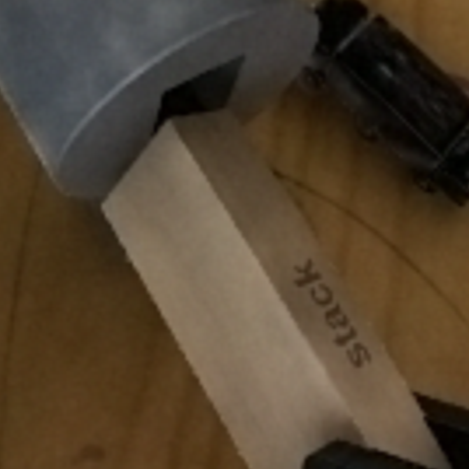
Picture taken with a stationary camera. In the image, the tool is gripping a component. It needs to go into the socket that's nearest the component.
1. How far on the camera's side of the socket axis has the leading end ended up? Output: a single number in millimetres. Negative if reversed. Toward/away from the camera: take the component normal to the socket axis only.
-2.4
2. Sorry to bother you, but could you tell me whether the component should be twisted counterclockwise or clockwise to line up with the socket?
Counterclockwise
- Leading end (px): (163, 157)
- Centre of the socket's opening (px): (193, 110)
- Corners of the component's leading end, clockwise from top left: (166, 116), (230, 106), (159, 191), (98, 206)
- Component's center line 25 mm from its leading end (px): (242, 286)
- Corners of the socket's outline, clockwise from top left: (163, 91), (247, 52), (217, 126), (145, 162)
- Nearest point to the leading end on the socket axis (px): (203, 126)
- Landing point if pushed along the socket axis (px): (153, 142)
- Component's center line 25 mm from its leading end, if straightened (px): (243, 287)
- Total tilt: 4°
